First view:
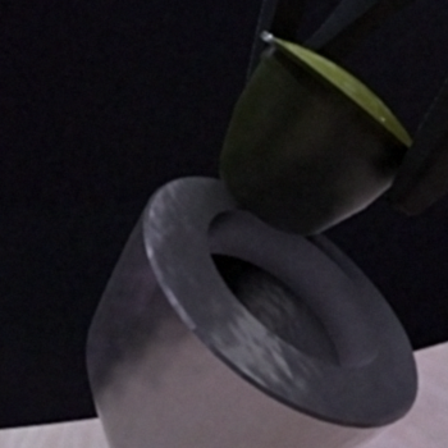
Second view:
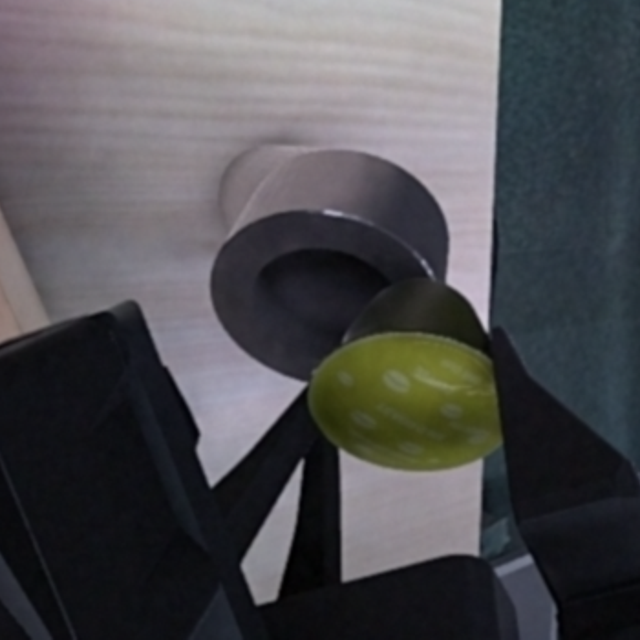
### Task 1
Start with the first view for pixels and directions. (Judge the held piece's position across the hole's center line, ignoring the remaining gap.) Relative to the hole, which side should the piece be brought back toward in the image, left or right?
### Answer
Right
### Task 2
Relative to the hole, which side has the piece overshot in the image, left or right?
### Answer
Left
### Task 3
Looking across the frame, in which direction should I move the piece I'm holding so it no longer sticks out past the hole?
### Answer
To the right.
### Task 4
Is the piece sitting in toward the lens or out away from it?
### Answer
out
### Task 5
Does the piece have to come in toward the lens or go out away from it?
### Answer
in
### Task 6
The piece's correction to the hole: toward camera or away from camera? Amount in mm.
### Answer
Toward camera, 23.0 mm.
